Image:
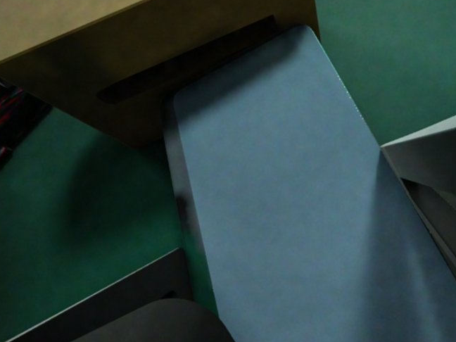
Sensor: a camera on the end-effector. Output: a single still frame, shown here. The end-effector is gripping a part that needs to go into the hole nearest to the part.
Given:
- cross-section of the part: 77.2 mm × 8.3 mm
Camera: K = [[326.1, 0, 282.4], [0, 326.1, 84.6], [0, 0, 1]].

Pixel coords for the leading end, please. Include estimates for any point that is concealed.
[230, 61]

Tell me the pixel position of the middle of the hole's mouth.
[189, 61]

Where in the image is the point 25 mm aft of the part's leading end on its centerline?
[246, 105]

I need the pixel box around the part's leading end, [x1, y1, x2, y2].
[165, 21, 297, 98]

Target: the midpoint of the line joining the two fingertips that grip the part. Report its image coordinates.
[287, 214]

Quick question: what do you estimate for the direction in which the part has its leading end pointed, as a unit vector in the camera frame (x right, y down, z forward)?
[-0.35, -0.77, 0.53]

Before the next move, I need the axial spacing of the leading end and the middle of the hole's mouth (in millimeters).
0.5 mm

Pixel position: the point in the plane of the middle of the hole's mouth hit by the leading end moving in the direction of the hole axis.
[230, 60]

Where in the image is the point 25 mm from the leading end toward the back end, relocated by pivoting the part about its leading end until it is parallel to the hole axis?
[247, 106]

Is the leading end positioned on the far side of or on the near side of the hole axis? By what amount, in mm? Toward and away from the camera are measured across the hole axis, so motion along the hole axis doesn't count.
Far side, 7.7 mm

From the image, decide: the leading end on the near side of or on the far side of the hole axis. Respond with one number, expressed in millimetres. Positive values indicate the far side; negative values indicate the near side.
7.7

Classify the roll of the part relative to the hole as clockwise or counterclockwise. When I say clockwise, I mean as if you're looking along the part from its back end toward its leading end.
Counterclockwise

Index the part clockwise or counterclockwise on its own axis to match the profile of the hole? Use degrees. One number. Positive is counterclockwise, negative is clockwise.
-8

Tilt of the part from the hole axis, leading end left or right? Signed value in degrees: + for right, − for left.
0

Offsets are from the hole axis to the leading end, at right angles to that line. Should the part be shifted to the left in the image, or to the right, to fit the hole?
It should be shifted to the left.

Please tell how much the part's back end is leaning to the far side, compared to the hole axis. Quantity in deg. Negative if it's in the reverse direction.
-1

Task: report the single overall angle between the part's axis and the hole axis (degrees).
1°
